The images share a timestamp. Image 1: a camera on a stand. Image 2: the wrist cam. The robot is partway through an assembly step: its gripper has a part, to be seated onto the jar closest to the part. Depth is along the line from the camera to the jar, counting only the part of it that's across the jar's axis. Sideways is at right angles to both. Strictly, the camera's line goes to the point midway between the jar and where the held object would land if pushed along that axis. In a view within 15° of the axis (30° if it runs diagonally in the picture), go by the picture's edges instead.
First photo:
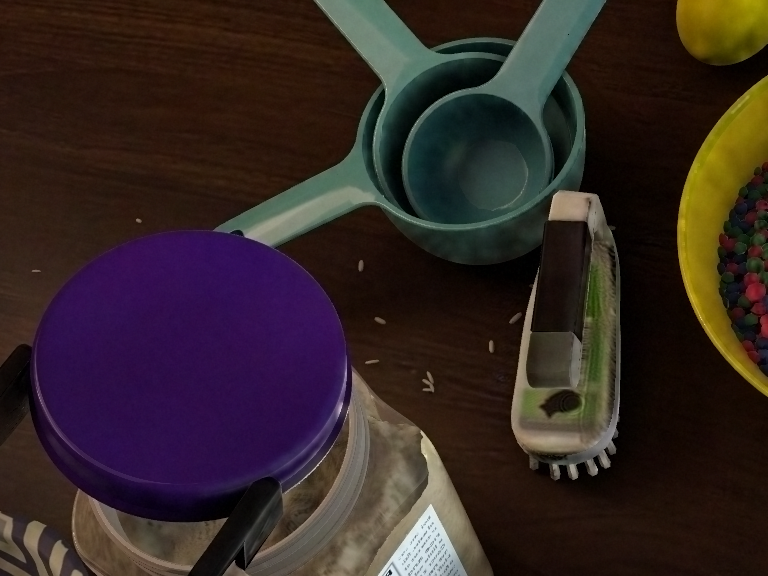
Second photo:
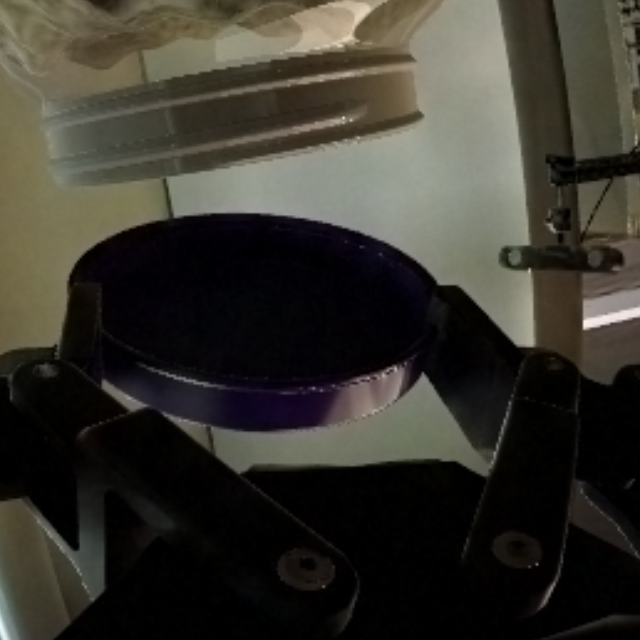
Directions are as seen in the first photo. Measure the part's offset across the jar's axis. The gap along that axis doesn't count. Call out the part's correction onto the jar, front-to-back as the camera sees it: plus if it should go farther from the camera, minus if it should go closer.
-2.5 mm

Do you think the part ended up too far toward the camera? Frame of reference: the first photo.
No

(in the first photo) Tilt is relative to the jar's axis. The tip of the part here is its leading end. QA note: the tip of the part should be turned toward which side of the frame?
Right

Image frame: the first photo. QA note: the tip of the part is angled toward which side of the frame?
Left

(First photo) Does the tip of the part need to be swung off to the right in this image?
Yes.

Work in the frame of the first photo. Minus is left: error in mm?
3.4 mm
